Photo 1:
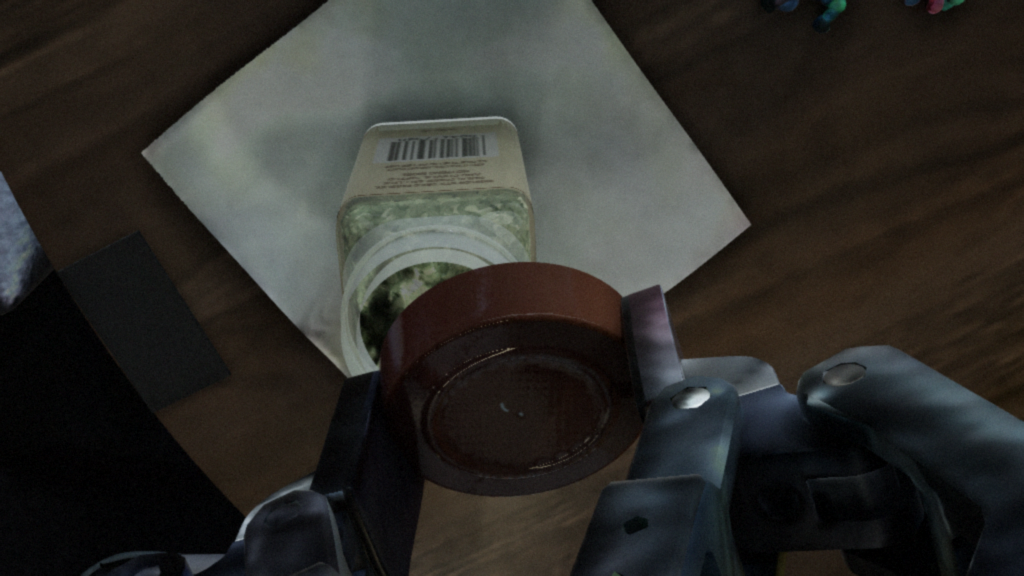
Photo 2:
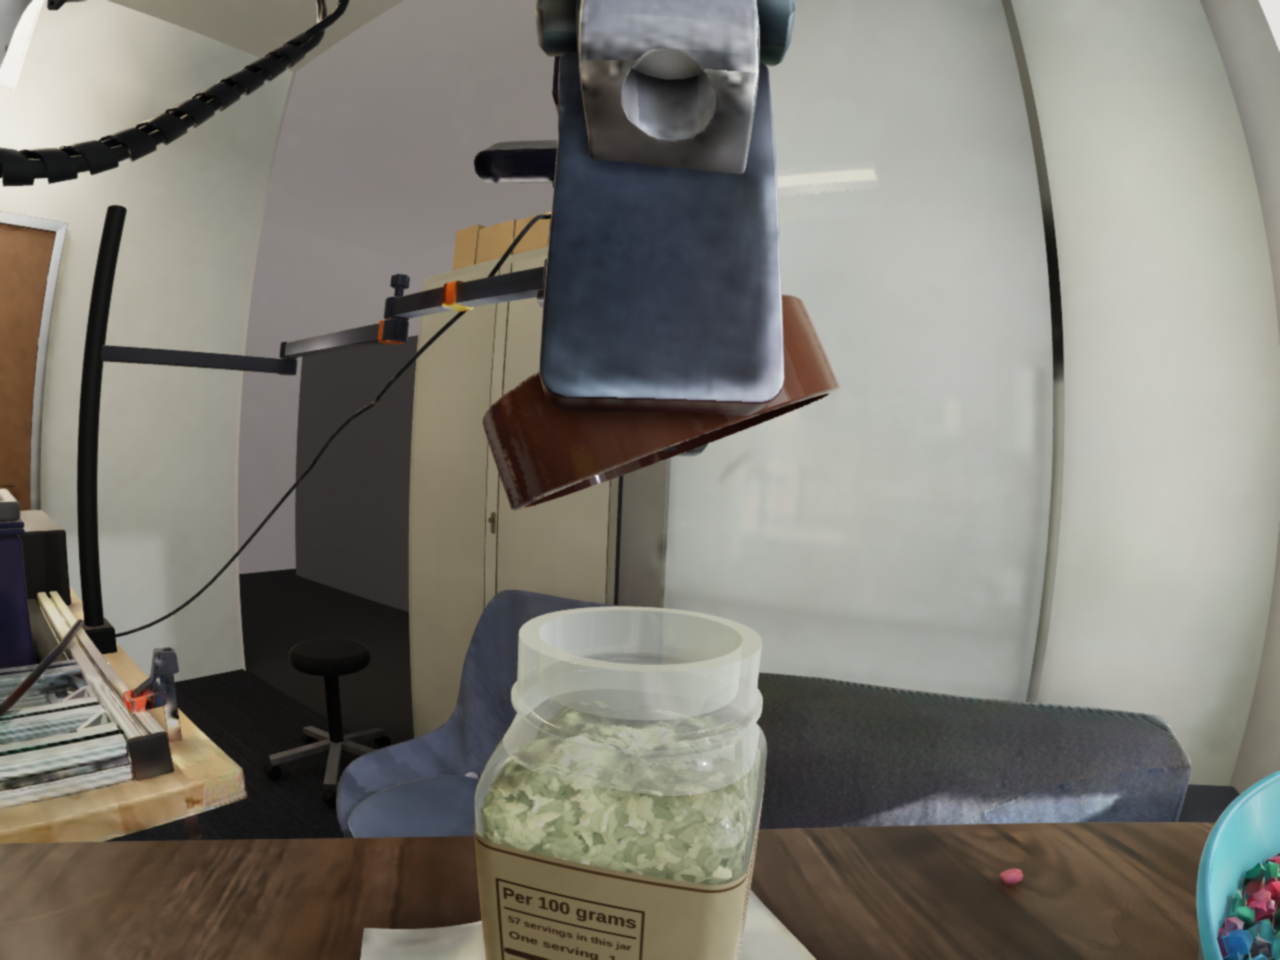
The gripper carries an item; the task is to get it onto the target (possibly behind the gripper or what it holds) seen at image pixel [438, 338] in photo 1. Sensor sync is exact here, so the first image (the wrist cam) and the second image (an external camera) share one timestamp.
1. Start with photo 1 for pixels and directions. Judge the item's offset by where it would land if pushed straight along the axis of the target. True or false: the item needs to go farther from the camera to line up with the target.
True
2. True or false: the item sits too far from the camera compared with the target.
False
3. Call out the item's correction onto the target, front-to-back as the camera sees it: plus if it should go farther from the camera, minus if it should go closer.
+8 mm
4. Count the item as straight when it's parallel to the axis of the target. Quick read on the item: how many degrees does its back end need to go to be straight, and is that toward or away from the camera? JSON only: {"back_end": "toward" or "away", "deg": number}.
{"back_end": "toward", "deg": 22.6}
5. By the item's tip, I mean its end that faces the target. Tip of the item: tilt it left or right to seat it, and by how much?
Right by 4.6°
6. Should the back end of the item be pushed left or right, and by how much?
Left, 4.6°
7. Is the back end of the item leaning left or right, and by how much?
Right, 4.6°
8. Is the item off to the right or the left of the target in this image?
The right
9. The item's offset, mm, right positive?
13 mm
